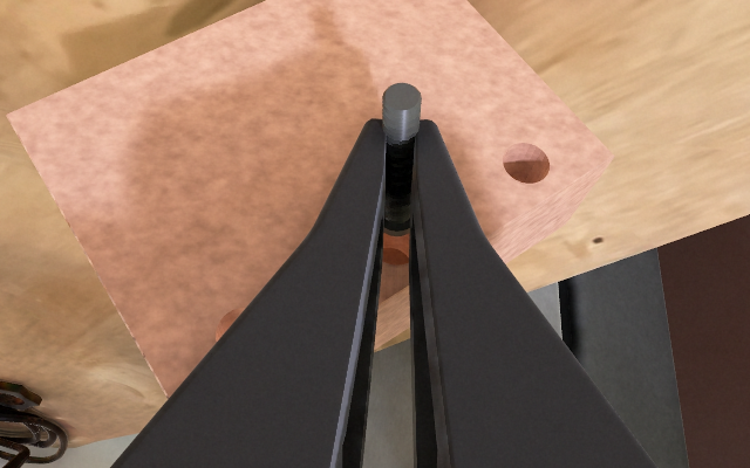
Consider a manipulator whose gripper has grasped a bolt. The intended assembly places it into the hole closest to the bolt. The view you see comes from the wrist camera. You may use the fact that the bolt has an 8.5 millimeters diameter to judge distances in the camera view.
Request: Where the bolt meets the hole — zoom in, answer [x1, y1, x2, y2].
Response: [280, 140, 440, 300]
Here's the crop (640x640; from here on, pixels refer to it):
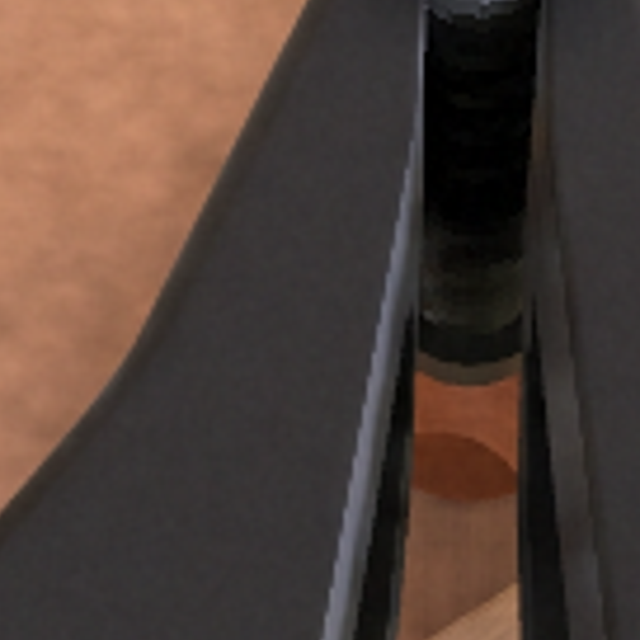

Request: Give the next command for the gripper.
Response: Swing the bolt's tail end 5° to the right, pivoting on its leading end. Shift the bolt 0.8 mm to the right and 3.5 mm toward the viewer. Then push it straight in.

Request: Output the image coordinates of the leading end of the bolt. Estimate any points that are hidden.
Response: [468, 323]

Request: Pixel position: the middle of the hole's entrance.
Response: [465, 406]

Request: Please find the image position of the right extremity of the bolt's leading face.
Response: [551, 340]

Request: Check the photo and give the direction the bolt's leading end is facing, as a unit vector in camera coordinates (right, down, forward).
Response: [0.01, 0.43, 0.90]

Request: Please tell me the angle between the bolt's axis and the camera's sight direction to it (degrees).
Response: 27

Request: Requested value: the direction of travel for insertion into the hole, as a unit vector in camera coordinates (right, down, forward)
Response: [-0.08, 0.44, 0.90]

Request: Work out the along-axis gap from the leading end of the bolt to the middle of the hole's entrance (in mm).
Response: 2.2

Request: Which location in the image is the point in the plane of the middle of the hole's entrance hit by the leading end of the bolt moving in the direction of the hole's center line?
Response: [464, 343]

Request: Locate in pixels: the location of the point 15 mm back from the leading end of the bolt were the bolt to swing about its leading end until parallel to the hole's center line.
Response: [504, 172]

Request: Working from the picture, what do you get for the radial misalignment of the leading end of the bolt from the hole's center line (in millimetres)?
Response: 3.6

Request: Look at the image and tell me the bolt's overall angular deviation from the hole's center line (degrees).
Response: 5
